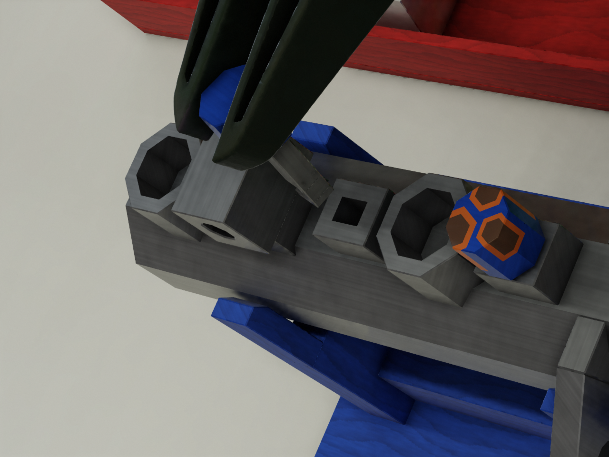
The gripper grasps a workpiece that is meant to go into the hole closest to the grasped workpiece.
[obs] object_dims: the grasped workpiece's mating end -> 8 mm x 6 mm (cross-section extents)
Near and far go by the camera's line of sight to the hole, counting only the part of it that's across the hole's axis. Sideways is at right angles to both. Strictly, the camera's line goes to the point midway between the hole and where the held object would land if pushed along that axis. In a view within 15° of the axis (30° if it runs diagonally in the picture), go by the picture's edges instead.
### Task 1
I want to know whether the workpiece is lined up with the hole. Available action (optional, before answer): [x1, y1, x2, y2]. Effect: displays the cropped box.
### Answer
[210, 100, 400, 290]
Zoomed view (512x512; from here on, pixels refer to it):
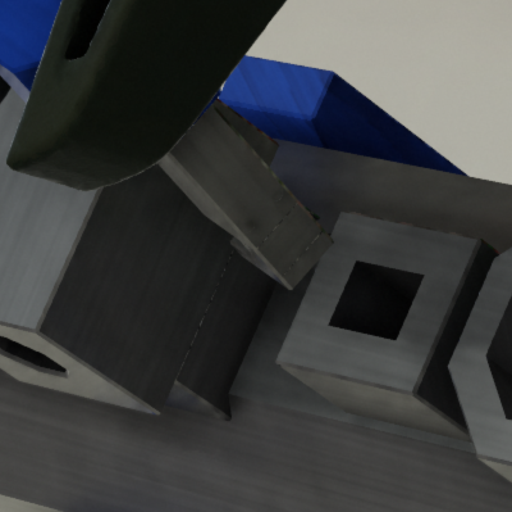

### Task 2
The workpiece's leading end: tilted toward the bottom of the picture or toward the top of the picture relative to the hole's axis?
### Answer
down

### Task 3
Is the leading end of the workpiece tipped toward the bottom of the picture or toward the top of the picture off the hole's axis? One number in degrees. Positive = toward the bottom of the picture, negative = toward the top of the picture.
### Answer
9

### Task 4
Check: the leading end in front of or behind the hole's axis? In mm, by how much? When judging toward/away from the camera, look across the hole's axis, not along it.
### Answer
2.6 mm in front
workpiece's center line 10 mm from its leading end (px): (235, 189)
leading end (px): (288, 249)

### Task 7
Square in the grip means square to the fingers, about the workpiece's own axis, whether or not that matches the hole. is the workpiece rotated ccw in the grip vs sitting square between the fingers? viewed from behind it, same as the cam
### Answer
yes
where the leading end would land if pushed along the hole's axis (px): (386, 320)

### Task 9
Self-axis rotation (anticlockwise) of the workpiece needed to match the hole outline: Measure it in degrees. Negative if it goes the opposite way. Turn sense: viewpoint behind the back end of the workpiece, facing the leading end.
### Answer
17

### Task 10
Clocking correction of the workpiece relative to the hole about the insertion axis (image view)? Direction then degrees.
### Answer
CCW 17 deg

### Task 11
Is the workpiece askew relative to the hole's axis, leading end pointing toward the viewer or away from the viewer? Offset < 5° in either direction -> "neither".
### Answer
neither

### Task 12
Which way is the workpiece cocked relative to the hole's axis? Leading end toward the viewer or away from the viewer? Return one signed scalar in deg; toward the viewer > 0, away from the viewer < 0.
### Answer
-1
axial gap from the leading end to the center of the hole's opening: 15.4 mm

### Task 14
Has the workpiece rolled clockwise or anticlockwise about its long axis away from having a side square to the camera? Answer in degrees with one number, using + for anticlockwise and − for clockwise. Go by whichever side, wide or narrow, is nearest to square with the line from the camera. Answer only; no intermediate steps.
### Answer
9
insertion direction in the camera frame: [0.59, 0.41, 0.70]
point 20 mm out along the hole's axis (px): (248, 207)
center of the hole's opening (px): (376, 300)
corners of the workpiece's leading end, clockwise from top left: (284, 206), (336, 242), (292, 293), (240, 256)
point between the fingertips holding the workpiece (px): (10, 109)
